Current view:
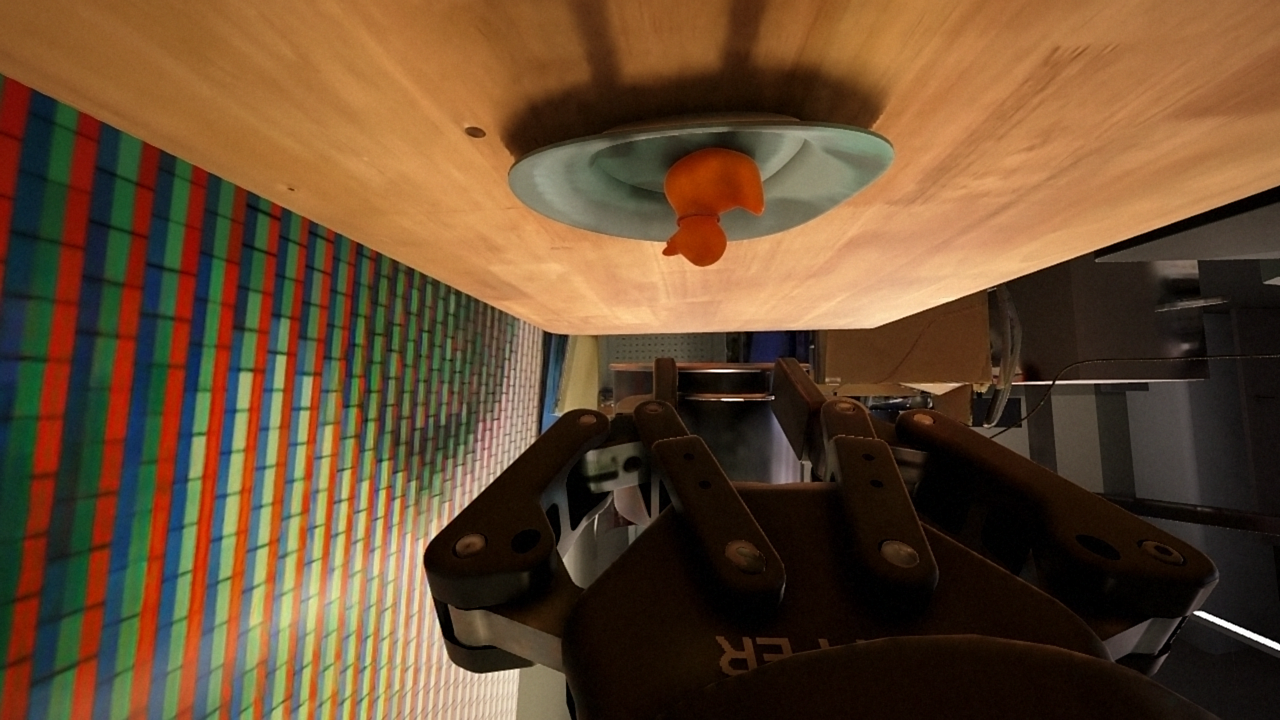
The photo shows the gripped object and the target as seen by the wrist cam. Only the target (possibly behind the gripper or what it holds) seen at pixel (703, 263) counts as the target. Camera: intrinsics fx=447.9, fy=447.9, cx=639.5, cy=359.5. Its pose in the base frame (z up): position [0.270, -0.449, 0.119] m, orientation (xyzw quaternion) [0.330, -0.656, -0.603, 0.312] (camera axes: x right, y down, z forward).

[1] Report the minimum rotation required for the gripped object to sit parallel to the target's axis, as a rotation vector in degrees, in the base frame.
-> [3, 4, 0]

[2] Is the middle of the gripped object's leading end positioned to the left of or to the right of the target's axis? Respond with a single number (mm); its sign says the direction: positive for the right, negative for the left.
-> 0.2

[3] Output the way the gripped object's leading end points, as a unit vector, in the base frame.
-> [0.06, -0.05, -1.00]

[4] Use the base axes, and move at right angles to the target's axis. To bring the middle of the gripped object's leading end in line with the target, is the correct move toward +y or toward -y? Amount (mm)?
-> -y, 0.6 mm

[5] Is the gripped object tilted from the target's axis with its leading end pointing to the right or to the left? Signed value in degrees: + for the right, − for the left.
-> 1

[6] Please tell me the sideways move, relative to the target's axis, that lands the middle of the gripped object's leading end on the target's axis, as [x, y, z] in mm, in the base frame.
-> [1.4, -0.6, 0.0]

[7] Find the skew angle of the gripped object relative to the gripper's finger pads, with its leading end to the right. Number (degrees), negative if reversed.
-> 0

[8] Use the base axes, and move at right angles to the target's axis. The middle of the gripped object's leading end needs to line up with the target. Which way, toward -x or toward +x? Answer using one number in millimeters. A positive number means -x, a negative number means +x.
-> -1.4

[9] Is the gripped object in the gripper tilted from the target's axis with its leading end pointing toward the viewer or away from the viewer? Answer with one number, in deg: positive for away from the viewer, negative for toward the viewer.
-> -5
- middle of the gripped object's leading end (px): [706, 363]
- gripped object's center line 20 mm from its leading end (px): [706, 404]
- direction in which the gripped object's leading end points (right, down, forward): [-0.01, -1.00, 0.00]
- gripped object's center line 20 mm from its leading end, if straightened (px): [707, 404]
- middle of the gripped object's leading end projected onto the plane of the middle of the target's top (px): [703, 264]
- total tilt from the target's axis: 5 deg
